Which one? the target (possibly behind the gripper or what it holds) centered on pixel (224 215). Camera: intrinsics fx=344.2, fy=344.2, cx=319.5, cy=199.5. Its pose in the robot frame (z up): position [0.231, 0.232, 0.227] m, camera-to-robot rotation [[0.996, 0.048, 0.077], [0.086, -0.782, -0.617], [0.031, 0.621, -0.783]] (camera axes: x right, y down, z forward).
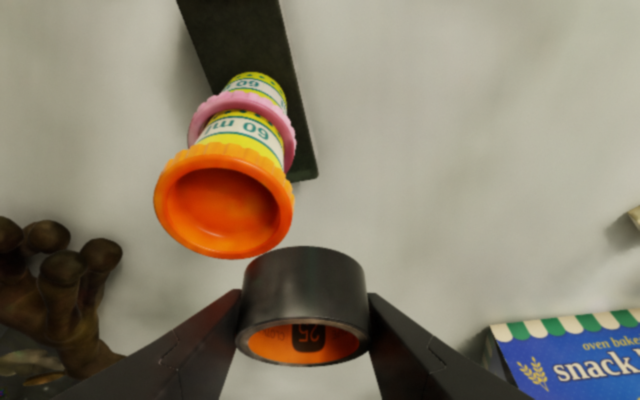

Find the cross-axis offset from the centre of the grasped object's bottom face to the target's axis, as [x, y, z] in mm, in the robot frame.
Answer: [-30.7, 22.0, 0.0]
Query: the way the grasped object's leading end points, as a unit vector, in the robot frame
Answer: [0.01, 0.16, -0.99]
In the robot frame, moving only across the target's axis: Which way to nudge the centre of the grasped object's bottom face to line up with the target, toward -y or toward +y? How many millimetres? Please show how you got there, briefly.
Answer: Move to the right ≈ -32.8 mm, along [1.00, -0.10, 0.00]
Move away from the viewer ≈ -18.9 mm, along [-0.10, -1.00, 0.00]
y: -32.8 × -0.1 + -18.9 × -1.0 = 22.2 mm
Answer: +y, 22.2 mm
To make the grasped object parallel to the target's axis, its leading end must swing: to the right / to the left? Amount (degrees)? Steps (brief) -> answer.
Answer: Leading end at (304, 279)
20 mm back along its center line: (303, 330)
If it were straight, that would be at (304, 325)
The difference has a component of 0.2 px to the right
At about 2.87 px/mm, that's 0.2 / 2.87 = 0.1 mm
Its back end leans asin(0.1 / 20) = 0° that way
Answer: 0 degrees
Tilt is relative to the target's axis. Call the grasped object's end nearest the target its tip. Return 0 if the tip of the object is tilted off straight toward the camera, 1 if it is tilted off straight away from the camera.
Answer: 0
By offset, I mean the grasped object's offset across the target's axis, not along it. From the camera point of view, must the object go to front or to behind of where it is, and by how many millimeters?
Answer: To front, 18.9 mm
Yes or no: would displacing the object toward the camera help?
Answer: Yes
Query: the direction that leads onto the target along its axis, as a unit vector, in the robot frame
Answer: [0.00, 0.00, -1.00]
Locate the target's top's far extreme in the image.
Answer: (223, 260)
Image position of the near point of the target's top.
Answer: (225, 157)
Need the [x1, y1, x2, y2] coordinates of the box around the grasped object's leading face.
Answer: [244, 245, 364, 305]
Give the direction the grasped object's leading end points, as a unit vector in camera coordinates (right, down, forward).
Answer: [0.00, -0.74, 0.68]
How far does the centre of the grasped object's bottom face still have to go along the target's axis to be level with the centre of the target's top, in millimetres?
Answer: 10.3 mm
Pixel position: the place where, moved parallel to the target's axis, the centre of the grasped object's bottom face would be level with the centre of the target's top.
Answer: (304, 259)
